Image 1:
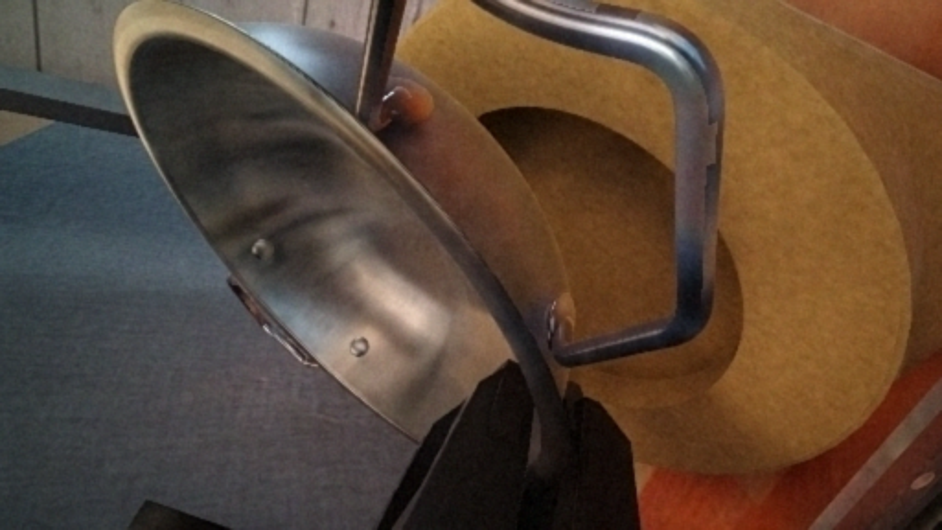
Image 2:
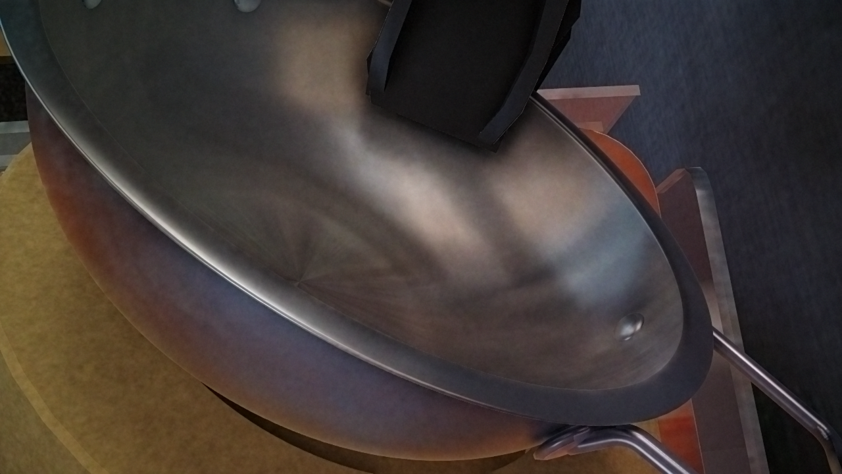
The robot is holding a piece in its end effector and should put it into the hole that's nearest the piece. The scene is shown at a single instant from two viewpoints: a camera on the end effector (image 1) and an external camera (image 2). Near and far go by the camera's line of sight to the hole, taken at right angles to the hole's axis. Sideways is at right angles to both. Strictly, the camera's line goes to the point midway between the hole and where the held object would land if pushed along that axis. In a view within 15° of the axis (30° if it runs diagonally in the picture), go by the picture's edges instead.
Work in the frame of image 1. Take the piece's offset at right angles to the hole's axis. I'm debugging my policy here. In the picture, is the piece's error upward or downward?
Upward
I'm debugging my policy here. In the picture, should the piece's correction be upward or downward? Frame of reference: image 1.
Downward
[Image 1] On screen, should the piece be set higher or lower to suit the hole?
lower
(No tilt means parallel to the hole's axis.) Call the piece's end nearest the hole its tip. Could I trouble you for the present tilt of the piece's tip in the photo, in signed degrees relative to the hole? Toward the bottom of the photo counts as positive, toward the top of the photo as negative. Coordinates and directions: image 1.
-4°
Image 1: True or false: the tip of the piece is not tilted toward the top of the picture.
False
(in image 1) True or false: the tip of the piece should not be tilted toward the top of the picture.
True
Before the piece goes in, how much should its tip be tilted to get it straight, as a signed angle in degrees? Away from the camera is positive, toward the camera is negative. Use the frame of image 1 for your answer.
+4°
